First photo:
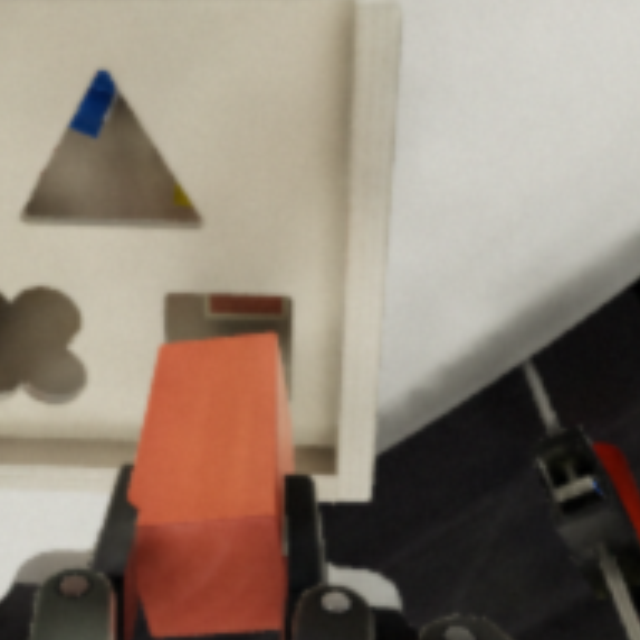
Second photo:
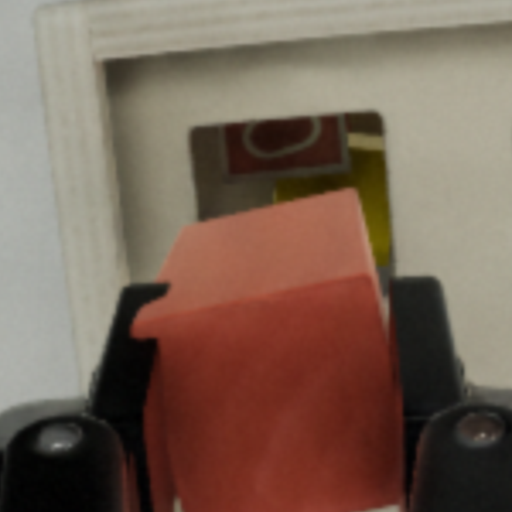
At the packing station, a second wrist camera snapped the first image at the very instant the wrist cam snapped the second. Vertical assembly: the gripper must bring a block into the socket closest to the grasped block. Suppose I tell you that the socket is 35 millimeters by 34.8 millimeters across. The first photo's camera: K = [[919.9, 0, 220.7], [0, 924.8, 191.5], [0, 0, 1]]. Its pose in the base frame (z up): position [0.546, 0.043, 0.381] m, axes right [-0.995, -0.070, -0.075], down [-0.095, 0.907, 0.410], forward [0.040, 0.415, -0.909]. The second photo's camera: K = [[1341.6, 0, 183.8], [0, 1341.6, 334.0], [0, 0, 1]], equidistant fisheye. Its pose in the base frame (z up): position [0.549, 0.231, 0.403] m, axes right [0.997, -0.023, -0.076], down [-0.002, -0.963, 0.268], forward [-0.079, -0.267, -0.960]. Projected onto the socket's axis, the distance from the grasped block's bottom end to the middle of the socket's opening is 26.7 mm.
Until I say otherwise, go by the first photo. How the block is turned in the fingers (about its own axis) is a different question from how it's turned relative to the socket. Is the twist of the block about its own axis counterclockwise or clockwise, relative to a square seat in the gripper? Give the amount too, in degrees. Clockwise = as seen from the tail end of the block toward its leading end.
11° counterclockwise

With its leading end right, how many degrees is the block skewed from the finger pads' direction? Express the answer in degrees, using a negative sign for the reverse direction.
0

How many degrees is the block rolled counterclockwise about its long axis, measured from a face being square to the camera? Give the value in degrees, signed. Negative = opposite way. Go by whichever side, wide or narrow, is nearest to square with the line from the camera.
13

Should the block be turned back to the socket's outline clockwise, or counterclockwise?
clockwise

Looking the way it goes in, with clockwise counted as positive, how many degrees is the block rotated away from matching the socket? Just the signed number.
-9

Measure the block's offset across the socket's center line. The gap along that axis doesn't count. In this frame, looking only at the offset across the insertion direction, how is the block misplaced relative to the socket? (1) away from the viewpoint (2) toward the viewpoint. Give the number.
2

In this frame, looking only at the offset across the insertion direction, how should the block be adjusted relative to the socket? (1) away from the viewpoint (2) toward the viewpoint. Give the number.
1
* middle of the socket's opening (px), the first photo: (228, 349)
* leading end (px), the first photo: (226, 385)
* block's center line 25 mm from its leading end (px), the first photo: (221, 454)
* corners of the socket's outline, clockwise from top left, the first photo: (163, 292), (292, 296), (290, 404), (168, 399)
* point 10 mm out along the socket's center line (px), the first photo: (226, 371)
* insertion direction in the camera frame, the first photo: [0.08, -0.41, 0.91]
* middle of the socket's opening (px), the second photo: (293, 215)
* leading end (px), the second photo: (289, 292)
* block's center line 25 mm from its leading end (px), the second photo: (284, 334)
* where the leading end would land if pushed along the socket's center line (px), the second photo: (289, 256)
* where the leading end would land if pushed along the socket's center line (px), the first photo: (233, 326)
